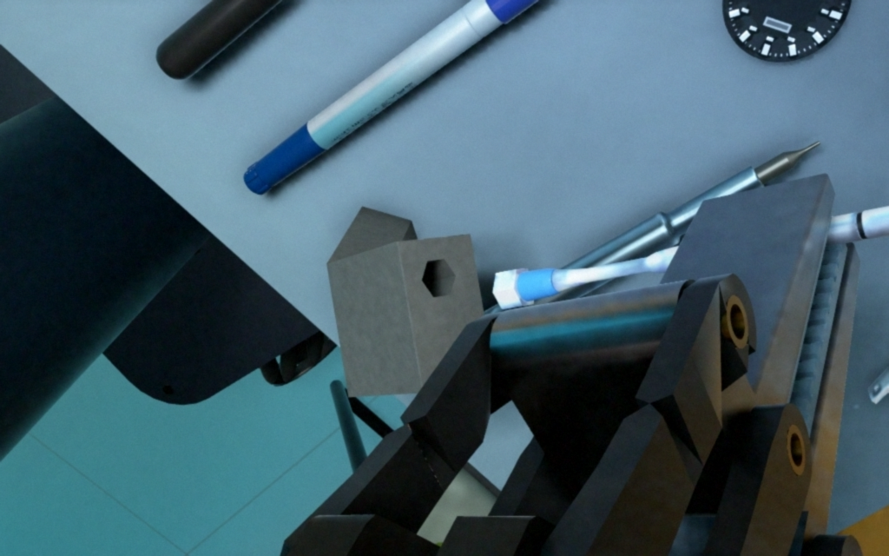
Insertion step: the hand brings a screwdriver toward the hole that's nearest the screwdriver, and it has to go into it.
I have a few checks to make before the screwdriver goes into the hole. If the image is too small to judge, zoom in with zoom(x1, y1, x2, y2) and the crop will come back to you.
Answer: zoom(370, 150, 660, 440)
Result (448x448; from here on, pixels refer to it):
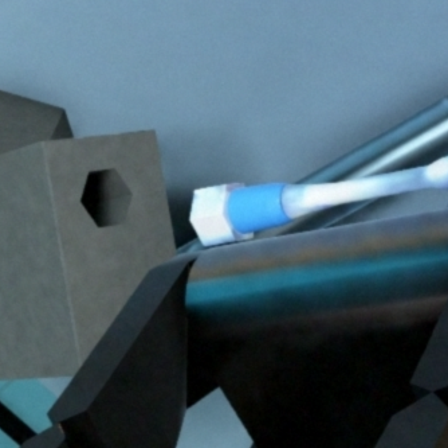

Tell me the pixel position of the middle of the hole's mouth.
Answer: (106, 197)

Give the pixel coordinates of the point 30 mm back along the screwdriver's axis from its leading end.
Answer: (387, 184)

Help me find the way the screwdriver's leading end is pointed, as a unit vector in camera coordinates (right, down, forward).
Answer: [-0.77, 0.16, 0.62]

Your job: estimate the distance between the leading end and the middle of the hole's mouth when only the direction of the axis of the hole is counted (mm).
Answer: 22.0 mm

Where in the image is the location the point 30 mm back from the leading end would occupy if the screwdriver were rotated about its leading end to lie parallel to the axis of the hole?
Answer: (348, 189)

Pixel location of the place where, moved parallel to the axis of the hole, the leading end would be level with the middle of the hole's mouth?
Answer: (122, 234)

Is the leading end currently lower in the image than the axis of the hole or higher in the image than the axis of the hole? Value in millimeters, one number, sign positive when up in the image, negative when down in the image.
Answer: -6.2

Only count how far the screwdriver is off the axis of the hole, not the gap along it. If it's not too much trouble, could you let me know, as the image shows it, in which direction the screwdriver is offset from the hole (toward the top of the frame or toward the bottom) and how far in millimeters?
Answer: Toward the bottom of the frame, 6.2 mm

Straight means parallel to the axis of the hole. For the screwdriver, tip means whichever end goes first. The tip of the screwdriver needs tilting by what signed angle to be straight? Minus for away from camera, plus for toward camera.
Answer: -16°

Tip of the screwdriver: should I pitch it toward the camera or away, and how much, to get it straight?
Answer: Away, 16°

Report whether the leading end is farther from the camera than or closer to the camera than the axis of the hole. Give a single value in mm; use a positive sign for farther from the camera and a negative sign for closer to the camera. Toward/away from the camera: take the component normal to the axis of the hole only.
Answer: 1.5

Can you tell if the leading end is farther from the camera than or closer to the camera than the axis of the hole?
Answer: Farther
